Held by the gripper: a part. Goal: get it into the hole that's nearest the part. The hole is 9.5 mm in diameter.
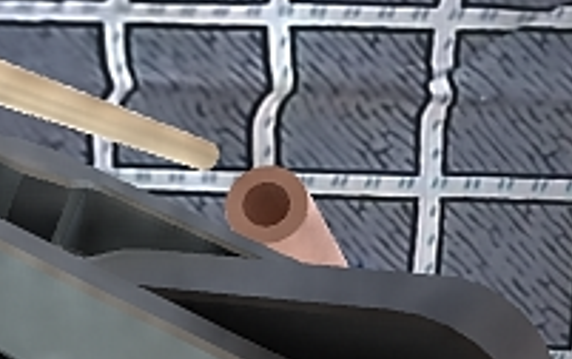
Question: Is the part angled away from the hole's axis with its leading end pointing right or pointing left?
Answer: Right
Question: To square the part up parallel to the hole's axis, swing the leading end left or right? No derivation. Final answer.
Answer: Left
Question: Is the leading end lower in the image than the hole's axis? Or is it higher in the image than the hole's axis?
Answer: Higher
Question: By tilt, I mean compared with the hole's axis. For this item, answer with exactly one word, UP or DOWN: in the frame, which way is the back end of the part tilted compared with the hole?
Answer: DOWN
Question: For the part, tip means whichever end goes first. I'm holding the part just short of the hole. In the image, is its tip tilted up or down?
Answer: Up
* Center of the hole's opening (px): [266, 204]
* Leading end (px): [207, 156]
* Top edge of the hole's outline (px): [263, 182]
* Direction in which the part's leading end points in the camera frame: [0.60, 0.21, 0.77]
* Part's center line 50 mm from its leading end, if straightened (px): [135, 47]
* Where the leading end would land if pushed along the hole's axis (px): [229, 189]
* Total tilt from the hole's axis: 17°
